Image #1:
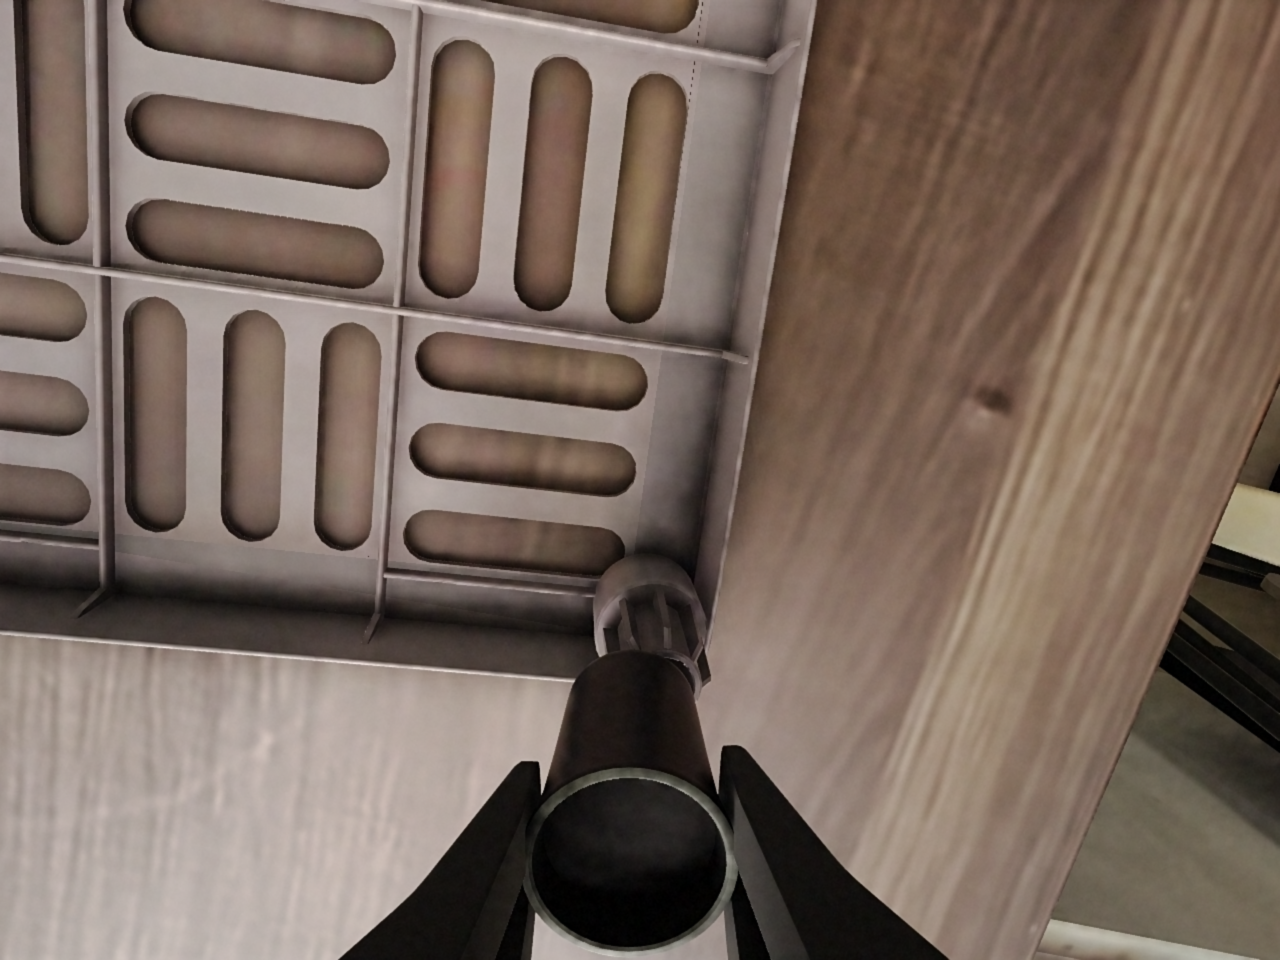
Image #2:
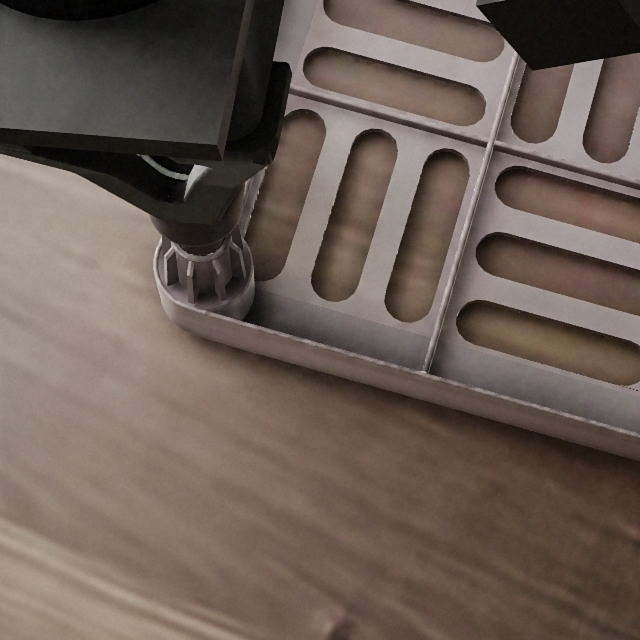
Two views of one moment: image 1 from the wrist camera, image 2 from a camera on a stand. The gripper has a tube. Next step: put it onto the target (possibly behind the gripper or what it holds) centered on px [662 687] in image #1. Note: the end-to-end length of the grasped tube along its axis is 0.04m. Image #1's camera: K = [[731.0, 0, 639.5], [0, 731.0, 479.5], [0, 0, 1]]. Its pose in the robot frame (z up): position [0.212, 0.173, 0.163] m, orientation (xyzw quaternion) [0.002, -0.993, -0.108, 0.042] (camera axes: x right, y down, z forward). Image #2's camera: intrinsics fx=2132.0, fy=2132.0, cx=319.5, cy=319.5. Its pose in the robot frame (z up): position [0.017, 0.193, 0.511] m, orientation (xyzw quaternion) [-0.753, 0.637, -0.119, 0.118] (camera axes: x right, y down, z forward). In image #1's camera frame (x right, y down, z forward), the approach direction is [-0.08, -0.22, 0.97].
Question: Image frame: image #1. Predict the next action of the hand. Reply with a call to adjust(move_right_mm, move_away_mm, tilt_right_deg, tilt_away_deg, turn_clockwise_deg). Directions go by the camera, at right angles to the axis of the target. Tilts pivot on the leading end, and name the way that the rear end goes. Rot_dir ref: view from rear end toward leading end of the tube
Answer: adjust(6.1, -1.4, 4, 1, 0)

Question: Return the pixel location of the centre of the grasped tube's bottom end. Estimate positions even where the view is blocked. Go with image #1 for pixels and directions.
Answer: x=631, y=704

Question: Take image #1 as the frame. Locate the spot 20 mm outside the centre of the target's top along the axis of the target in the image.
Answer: x=677, y=750

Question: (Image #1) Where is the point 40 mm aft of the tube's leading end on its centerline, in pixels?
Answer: x=629, y=866

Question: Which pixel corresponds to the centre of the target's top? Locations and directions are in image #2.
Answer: x=200, y=232

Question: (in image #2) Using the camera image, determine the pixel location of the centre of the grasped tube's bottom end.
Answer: x=194, y=206

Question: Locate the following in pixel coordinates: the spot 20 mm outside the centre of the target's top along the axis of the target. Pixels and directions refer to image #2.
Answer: x=198, y=200

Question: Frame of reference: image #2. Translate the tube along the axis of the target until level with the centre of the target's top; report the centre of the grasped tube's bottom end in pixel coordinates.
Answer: x=195, y=208

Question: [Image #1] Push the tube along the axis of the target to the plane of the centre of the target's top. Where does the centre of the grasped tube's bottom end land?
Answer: x=630, y=700
